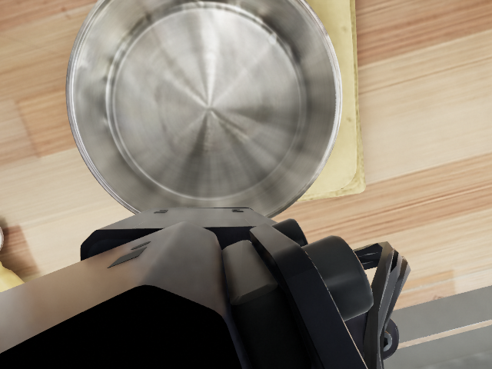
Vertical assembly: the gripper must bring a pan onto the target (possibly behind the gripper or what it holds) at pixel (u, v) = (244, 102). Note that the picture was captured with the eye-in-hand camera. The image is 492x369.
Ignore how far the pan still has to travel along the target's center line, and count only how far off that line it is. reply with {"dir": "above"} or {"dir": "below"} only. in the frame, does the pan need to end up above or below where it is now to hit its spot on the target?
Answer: {"dir": "above"}

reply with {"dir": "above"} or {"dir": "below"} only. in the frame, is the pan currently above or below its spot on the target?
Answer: {"dir": "below"}

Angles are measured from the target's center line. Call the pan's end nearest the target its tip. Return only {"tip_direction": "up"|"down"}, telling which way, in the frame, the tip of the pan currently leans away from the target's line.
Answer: {"tip_direction": "down"}

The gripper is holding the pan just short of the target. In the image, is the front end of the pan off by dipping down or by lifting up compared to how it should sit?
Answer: down

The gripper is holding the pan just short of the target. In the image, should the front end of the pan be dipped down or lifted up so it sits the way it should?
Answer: up

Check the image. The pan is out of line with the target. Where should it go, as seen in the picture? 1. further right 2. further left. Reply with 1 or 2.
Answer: 1

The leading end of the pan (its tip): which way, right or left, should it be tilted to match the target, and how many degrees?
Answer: Right, 4°

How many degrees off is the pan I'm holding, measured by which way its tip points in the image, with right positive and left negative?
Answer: -4°

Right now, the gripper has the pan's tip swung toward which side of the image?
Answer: Left
